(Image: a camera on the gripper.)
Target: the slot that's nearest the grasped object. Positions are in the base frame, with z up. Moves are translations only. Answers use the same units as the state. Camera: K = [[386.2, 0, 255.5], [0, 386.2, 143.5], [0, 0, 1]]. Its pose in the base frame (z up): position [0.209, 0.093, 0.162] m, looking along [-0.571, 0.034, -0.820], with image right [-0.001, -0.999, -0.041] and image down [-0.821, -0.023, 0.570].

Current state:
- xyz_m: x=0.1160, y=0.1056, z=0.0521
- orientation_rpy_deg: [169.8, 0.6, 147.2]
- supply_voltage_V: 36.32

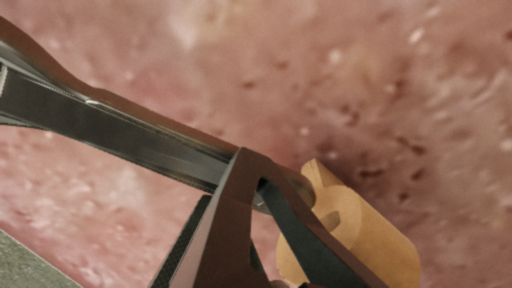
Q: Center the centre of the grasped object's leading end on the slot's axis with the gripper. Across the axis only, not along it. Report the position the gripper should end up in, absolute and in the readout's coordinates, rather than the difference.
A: x=0.1121, y=0.1094, z=0.0572
